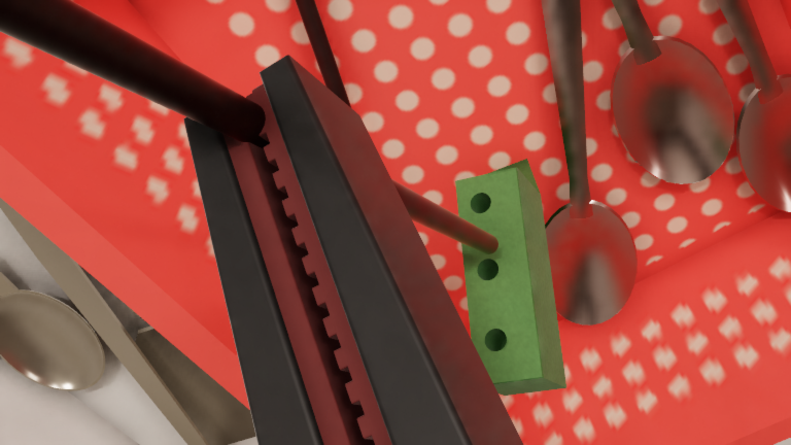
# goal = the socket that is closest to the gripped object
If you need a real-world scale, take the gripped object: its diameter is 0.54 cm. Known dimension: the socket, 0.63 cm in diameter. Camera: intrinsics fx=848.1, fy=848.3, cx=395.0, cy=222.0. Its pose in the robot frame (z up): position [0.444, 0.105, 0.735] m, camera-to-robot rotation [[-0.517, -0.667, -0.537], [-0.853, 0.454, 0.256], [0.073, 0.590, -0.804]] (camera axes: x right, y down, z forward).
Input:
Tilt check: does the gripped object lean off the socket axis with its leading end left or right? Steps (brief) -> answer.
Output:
Leading end at (488, 244)
50 mm back along its center line: (431, 215)
If it were straight, that would be at (417, 187)
The difference has a component of 12.7 px right
At about 4.32 px/mm, that's 12.7 / 4.32 = 2.9 mm
Its back end leans asin(2.9 / 50) = 3° that way, so its leading end points left
Answer: left
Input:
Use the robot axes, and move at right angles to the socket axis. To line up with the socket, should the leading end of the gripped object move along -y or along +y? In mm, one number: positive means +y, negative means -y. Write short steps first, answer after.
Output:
Move right ≈ -4.9 mm, along [-0.18, -0.93, 0.31]
Move toward the bottom of the picture ≈ 3.3 mm, along [-0.48, 0.36, 0.80]
y: -4.9 × -0.93 + 3.3 × 0.36 = 5.7 mm
Answer: 5.7
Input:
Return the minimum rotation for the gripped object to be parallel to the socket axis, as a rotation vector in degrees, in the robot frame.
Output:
[0, 8, 0]
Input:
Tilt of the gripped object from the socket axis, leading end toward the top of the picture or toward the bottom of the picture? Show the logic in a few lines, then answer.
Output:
Leading end at (488, 244)
50 mm back along its center line: (431, 215)
If it were straight, that would be at (417, 187)
The difference has a component of 29.0 px toward the bottom of the picture
At about 4.38 px/mm, that's 29.0 / 4.38 = 6.6 mm
Its back end leans asin(6.6 / 50) = 8° that way, so its leading end points toward the top of the picture
Answer: up
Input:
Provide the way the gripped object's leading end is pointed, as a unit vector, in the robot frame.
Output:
[-0.78, 0.01, -0.63]
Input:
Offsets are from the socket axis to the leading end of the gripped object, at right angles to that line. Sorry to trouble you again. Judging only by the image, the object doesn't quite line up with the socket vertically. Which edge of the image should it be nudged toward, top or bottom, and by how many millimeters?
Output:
Bottom, 3.3 mm
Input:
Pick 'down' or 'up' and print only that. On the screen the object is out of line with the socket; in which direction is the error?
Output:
up
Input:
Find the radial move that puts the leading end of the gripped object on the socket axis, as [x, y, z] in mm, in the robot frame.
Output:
[-0.7, 5.7, 1.1]
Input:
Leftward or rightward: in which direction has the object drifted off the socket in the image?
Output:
Rightward
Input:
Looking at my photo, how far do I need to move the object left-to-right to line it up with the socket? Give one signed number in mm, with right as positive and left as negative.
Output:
-4.9 mm
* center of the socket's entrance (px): (487, 269)
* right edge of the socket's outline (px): (498, 268)
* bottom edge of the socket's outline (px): (488, 280)
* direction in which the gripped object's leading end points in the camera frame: [0.35, 0.15, 0.93]
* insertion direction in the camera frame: [0.41, 0.27, 0.87]
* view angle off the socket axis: 22 degrees
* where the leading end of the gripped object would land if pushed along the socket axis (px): (503, 256)
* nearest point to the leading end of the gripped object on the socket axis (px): (472, 258)
